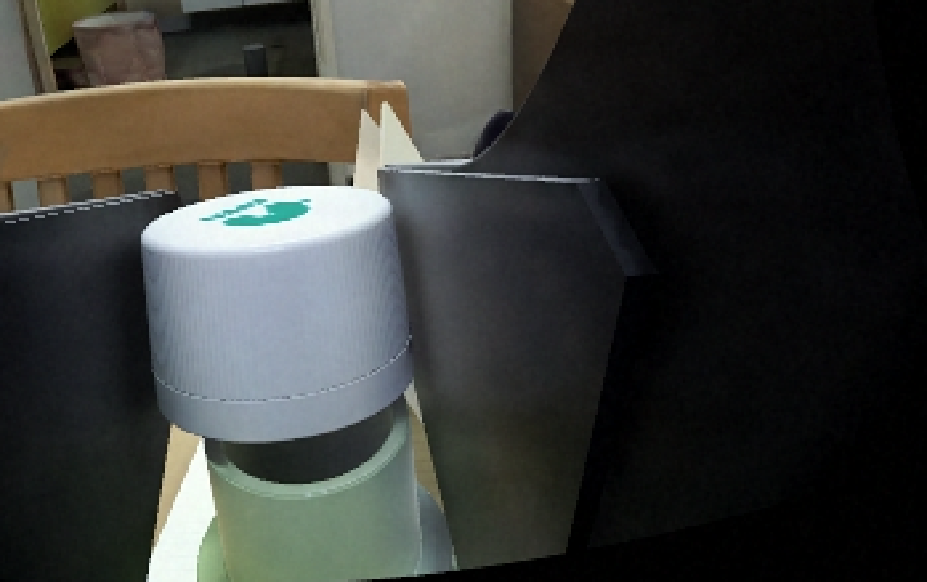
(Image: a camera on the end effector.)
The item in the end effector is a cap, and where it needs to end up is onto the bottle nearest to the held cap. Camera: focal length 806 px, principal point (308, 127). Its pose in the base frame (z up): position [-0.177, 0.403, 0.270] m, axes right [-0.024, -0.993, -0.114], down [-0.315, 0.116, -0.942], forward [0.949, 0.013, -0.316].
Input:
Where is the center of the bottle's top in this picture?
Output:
(305, 418)
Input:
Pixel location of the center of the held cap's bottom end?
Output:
(286, 377)
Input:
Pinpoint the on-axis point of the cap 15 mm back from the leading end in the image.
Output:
(271, 257)
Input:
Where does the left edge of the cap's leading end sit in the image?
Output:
(158, 395)
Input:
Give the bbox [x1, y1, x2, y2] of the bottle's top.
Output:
[201, 356, 409, 496]
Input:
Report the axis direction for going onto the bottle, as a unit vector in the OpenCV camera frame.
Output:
[0.11, 0.94, 0.32]
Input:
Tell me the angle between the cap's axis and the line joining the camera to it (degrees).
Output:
66
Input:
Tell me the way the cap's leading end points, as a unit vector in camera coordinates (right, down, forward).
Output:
[0.12, 0.99, 0.12]
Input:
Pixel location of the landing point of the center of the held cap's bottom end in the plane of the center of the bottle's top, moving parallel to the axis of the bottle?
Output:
(291, 412)
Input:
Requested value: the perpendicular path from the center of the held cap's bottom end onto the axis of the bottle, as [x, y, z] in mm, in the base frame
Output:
[-1.4, -1.7, 0.0]
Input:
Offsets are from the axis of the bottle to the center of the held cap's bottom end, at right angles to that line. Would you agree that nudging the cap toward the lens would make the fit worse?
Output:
No
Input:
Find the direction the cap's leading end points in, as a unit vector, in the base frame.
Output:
[-0.19, 0.00, -0.98]
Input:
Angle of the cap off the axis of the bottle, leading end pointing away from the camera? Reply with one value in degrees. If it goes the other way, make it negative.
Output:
-11
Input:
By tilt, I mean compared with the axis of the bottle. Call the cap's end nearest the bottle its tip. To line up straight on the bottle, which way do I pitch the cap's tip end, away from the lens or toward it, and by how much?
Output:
Away from the lens, 11°
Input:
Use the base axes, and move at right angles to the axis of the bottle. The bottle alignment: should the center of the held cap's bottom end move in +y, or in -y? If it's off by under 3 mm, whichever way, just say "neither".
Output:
neither
